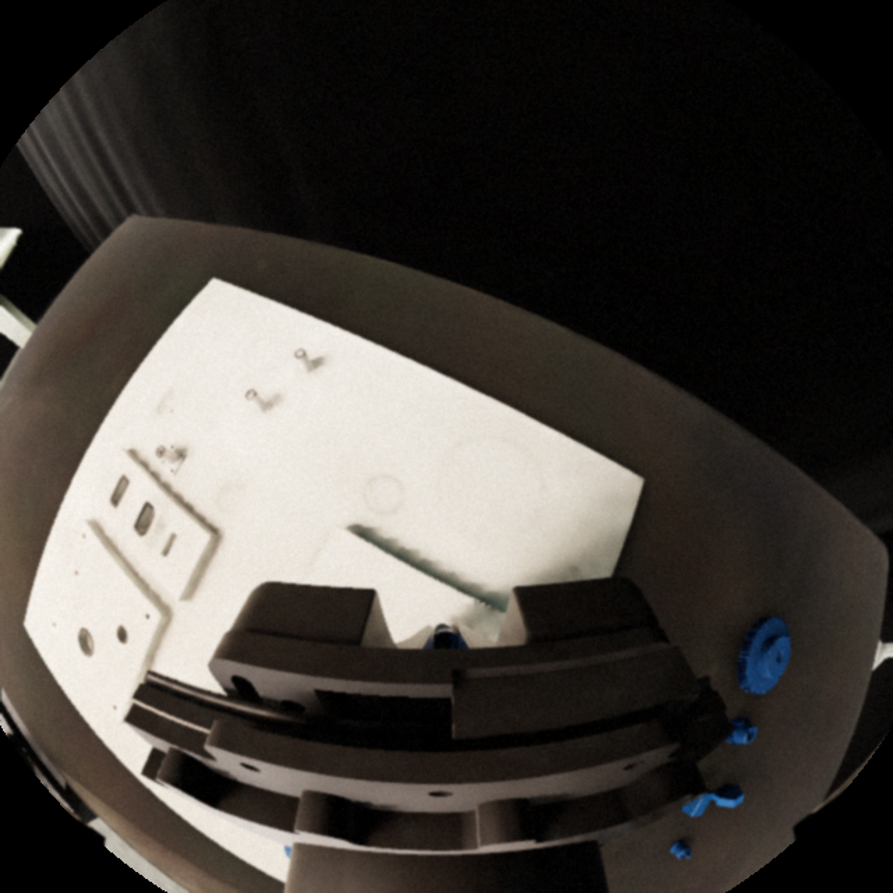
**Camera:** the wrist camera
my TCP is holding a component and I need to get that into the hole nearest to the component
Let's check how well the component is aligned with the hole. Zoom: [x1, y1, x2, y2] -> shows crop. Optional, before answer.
[370, 570, 510, 710]
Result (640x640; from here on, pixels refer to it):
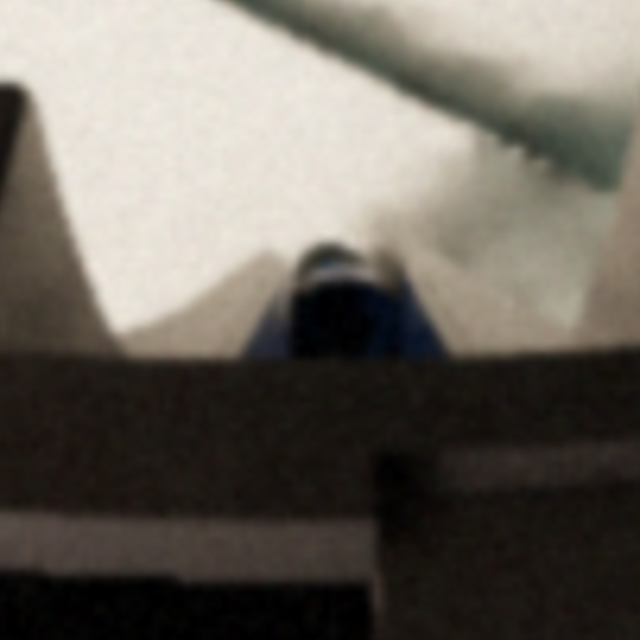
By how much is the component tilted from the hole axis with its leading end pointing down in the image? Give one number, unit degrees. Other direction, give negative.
+1
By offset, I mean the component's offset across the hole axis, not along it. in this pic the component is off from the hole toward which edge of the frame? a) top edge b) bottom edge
b
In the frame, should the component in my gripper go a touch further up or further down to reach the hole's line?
up
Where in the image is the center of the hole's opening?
(332, 281)
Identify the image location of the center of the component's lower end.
(336, 294)
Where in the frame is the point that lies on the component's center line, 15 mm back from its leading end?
(341, 316)
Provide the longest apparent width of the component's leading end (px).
73
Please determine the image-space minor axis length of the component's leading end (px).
68
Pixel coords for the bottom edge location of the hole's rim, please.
(332, 320)
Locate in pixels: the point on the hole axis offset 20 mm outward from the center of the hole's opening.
(339, 313)
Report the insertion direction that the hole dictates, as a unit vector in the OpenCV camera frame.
[-0.05, 0.34, 0.94]
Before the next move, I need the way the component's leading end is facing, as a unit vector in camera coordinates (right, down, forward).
[-0.04, 0.35, 0.94]
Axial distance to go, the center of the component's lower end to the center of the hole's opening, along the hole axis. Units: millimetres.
Unclear from nearly end-on: about 0 to 17 mm. A side view would settle it.
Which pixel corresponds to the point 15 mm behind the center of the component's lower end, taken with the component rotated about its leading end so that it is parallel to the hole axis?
(342, 318)
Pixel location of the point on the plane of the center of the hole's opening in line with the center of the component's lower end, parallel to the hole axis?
(336, 293)
